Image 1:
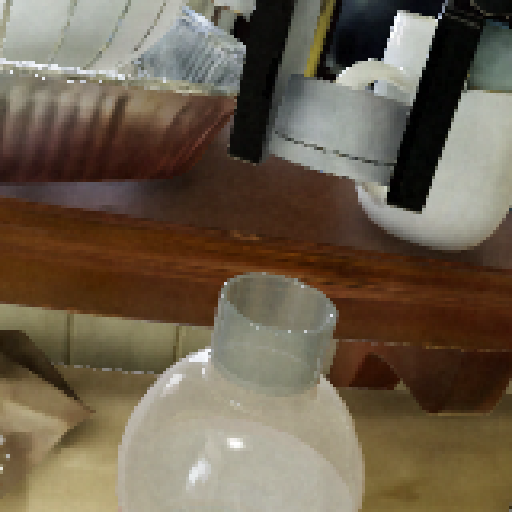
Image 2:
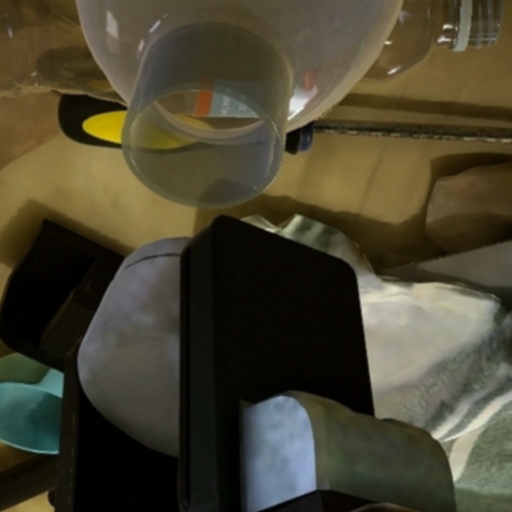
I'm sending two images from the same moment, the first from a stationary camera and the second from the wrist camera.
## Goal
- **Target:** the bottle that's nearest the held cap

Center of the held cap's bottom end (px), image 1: (333,166)
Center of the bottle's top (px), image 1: (279,301)
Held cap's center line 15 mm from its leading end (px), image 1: (354,91)
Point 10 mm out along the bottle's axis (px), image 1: (290,260)
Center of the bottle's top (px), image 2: (200,150)
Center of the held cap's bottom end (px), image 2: (207,311)
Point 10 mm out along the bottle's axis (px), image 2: (191,193)
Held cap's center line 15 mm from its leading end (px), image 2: (172,396)
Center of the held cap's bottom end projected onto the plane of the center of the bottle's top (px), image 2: (235,147)
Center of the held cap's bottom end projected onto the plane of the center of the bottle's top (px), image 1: (293,315)

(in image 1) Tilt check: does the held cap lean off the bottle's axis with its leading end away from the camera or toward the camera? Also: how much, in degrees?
Toward, 10°

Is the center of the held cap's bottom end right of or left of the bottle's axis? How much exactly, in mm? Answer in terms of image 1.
Right, 3.5 mm

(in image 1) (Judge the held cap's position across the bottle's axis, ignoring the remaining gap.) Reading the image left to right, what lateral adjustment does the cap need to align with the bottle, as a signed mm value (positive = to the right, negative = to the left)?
-3.5 mm

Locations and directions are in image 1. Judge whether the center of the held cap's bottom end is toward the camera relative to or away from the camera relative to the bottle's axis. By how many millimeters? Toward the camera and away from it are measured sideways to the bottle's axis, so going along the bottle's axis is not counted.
Toward, 4.4 mm

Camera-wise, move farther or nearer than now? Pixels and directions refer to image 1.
Farther
